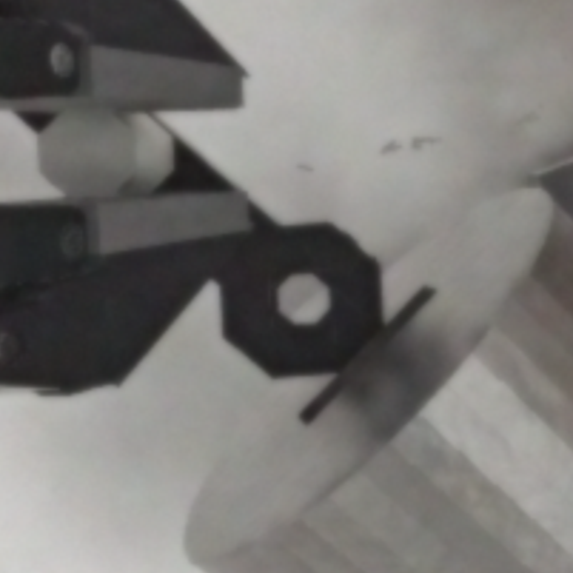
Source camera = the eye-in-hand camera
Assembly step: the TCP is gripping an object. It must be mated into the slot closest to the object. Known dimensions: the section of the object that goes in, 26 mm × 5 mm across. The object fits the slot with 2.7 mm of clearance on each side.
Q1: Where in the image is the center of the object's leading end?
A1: [361, 348]

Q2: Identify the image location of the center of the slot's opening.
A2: [368, 352]

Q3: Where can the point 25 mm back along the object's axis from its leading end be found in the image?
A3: [248, 251]

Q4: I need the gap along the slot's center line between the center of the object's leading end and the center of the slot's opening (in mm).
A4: 1.9

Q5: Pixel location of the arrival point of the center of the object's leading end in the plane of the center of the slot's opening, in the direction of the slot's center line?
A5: [369, 355]

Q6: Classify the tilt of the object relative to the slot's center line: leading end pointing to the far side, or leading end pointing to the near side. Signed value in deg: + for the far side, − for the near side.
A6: -10

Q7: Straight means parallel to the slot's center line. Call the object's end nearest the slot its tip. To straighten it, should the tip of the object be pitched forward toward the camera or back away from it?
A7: The tip should be pitched back away from the camera.

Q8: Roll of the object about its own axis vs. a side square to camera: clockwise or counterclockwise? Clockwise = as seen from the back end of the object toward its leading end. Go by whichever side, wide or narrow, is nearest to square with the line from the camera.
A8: Clockwise

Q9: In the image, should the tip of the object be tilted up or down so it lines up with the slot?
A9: down

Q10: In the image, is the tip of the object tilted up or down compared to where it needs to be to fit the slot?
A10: up

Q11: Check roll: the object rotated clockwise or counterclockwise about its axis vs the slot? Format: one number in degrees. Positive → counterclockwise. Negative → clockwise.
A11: -11

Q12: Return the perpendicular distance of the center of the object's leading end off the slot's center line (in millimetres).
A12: 2.2
